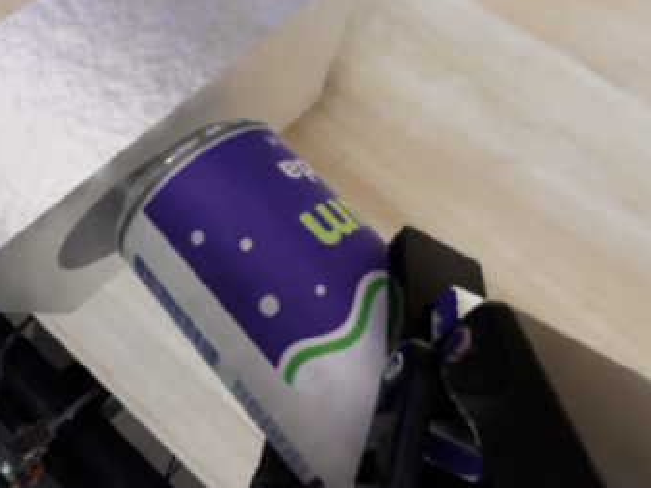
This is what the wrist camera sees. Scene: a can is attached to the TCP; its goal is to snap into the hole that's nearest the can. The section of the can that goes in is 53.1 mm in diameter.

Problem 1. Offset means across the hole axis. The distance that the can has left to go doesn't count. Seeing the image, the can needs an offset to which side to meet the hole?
The left
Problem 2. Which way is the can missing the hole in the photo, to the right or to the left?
It's missing it to the right.
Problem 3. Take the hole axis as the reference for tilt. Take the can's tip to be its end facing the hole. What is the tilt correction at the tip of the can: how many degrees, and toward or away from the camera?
11° toward the camera
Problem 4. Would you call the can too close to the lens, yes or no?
Yes
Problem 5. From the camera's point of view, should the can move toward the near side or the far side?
Toward the far side.
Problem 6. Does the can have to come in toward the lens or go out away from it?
out
